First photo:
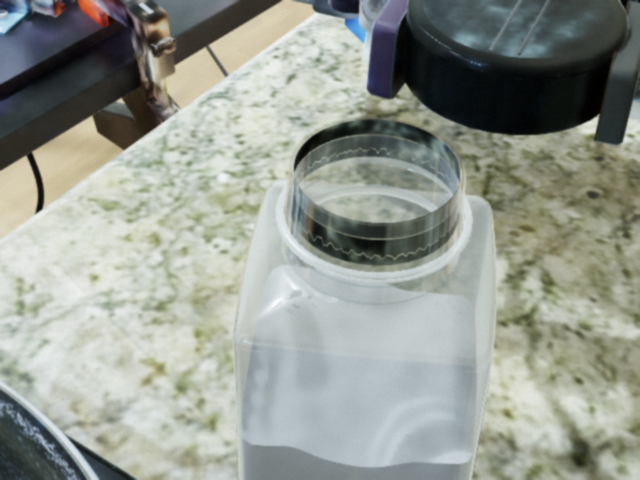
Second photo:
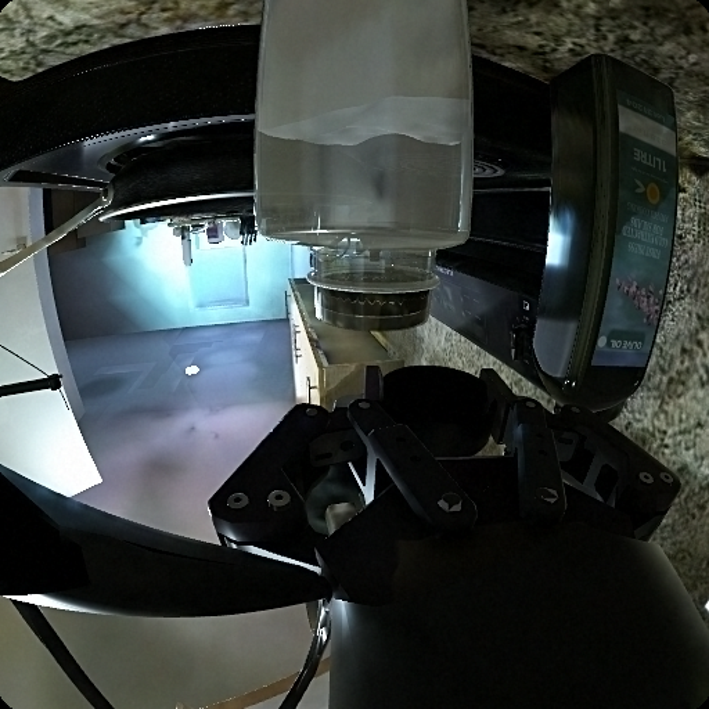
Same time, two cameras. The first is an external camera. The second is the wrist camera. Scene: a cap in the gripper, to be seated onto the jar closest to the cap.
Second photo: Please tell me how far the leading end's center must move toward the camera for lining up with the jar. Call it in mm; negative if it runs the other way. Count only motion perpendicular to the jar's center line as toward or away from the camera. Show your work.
The second photo: leading end at x=438, y=389, jar at x=372, y=313
The first photo: leading end at x=508, y=74, jar at x=377, y=168
Let g be the gap along the axis, d the offset away from the second photo's camera, and s the offset to the right in the second photo
s ≈ 31.4 mm
In the second photo it looks 32.5 mm out along the axis: 0.96 g - 0.28 d + 0.03 s = 32.5
In the first photo it looks 26.3 mm out along the axis: 0.79 g - 0.61 d - 0.07 s = 26.3
Solving: g = 30.9 mm, d = -6.7 mm
Final answer: -6.7
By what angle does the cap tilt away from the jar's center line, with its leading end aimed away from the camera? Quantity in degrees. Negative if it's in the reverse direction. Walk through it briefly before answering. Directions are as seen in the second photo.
Leading end at x=438, y=389
10 mm back along its center line: x=435, y=409
If it were straight, that would be at x=435, y=409
The difference has a component of 0.2 px toward the camera
At about 1.15 px/mm, that's 0.2 / 1.15 = 0.2 mm
Its rear end leans asin(0.2 / 10) = 1° that way, so its leading end points away from the camera
Final answer: 1
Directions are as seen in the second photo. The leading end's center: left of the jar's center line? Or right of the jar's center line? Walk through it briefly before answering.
Leading end at x=438, y=389, jar at x=372, y=313
Gap along the axis ≈ 30.8 mm
Pushed straight on, it lands at x=446, y=323
Its miss has a component of 74.9 px right
Scale that way ≈ 2.38 px/mm
Offset = 74.9 / 2.38 = 31.5 mm
Final answer: right
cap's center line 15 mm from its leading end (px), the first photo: x=515, y=23
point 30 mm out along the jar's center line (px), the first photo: x=383, y=76
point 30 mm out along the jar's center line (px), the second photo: x=370, y=375
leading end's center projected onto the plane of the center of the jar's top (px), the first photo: x=493, y=168
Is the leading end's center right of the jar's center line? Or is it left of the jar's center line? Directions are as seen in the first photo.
right
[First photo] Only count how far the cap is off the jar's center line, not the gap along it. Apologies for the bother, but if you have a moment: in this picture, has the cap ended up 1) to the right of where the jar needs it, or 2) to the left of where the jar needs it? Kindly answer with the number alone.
1
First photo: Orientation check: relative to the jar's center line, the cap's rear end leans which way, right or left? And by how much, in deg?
0 deg
